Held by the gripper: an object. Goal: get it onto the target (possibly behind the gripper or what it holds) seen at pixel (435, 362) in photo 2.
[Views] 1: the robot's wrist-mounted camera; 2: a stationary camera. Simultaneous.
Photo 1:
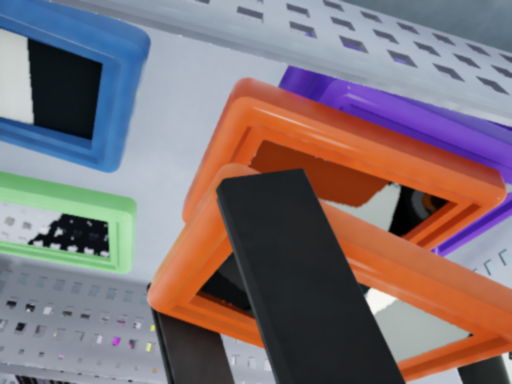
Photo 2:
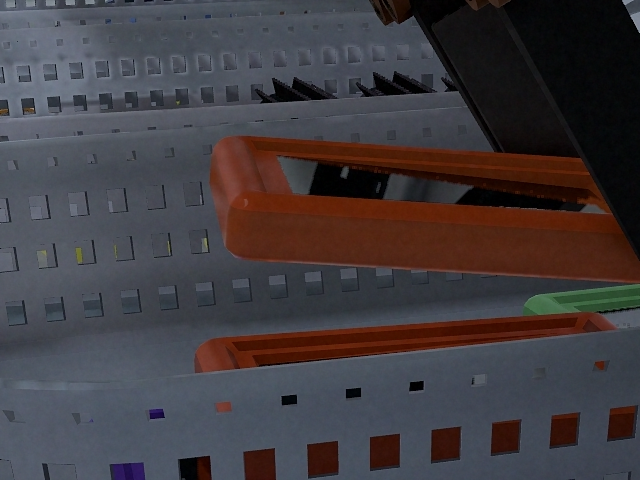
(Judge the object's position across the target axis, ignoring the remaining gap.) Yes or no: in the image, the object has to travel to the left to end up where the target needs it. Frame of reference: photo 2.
Yes
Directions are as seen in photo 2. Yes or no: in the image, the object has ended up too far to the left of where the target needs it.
No
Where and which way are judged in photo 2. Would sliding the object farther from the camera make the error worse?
Yes
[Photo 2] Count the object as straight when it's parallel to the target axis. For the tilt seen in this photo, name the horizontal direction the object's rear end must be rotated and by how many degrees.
Left, 6°
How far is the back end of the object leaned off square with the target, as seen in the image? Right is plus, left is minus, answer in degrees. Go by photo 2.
6°
